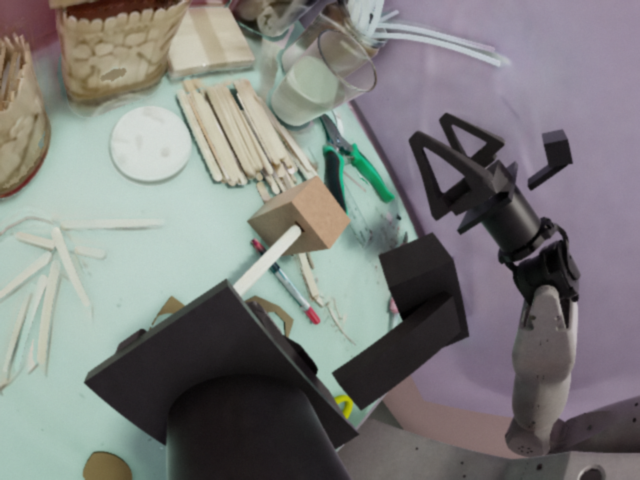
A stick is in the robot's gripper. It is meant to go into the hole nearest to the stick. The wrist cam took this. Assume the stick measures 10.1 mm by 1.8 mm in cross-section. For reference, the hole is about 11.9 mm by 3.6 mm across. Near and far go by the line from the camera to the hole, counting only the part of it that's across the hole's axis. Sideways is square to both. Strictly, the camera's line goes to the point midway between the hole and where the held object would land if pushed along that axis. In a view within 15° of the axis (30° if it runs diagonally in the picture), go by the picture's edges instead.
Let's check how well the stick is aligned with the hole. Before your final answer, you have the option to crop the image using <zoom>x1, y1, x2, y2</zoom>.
<zoom>240, 190, 340, 290</zoom>
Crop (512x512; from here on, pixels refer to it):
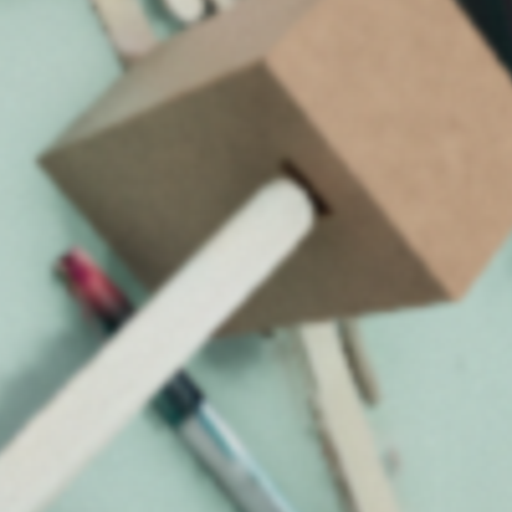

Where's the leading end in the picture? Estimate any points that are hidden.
(301, 193)

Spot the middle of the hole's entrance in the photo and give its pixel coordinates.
(305, 188)

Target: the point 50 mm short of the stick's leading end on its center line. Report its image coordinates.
(109, 390)

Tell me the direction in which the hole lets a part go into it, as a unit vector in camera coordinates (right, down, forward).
[0.53, -0.67, 0.52]

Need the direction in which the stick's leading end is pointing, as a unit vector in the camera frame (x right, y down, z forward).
[0.52, -0.60, 0.61]

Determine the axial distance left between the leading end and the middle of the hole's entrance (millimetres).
1.1 mm

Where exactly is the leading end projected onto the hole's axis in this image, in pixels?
(301, 192)

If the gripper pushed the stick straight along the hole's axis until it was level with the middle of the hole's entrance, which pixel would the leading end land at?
(304, 189)

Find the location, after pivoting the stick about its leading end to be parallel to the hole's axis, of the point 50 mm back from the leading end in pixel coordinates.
(111, 412)

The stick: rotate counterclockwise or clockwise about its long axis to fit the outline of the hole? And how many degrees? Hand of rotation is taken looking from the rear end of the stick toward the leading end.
Hard to tell from this view: probably between 38 deg clockwise and 1 deg counterclockwise. I'd look again from closer, or from another side.

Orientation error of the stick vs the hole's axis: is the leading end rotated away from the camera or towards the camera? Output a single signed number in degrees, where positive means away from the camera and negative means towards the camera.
6

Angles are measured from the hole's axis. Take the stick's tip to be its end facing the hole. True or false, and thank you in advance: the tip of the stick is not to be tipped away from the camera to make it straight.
True
